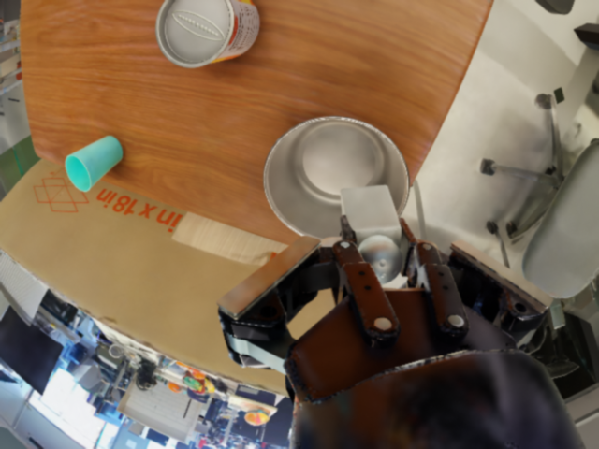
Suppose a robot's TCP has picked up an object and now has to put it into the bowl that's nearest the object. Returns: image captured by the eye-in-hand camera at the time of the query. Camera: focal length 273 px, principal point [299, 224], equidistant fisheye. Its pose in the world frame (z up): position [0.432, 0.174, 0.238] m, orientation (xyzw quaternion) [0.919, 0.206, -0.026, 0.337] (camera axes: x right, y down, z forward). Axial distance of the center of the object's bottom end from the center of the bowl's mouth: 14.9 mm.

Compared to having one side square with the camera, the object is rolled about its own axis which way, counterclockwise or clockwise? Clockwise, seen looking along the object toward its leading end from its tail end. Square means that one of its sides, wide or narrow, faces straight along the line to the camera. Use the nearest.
Clockwise

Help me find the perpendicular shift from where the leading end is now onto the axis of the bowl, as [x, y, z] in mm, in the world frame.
[-24.0, -5.0, 0.0]

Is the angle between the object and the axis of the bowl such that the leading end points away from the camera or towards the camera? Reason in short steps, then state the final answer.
Leading end at [364, 207]
50 mm back along its center line: [374, 244]
If it were straight, that would be at [364, 253]
The difference has a component of 9.2 px towards the camera
At about 1.23 px/mm, that's 9.2 / 1.23 = 7.5 mm
Its tail end leans asin(7.5 / 50) = 9° that way, so its leading end points away from the camera
=> Away

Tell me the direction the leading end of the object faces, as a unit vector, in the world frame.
[-0.03, -0.18, -0.98]

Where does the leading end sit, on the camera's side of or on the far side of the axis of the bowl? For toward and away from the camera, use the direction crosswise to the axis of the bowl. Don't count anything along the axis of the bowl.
Far side

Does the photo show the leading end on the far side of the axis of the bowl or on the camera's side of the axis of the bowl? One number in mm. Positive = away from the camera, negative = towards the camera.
5.3

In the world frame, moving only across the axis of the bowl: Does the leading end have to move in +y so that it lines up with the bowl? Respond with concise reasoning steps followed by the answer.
Move right ≈ -24.0 mm, along [0.91, 0.41, 0.00]
Move away from the camera ≈ -5.3 mm, along [0.41, -0.91, 0.00]
y: -24.0 × 0.41 + -5.3 × -0.91 = -5.0 mm
=> No

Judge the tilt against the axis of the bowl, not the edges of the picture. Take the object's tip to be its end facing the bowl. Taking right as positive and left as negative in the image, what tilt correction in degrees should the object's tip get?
6°

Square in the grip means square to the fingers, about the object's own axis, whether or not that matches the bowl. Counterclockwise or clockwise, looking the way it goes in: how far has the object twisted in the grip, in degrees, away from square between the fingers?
counterclockwise, 8 degrees

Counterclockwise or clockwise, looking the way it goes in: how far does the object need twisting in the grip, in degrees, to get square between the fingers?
clockwise, 8 degrees

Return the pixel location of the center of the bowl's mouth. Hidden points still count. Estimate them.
[335, 189]

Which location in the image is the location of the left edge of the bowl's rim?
[265, 185]

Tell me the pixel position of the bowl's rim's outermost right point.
[406, 195]

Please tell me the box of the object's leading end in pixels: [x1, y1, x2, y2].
[339, 184, 387, 230]

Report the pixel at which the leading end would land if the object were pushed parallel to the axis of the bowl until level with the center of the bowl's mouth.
[364, 197]
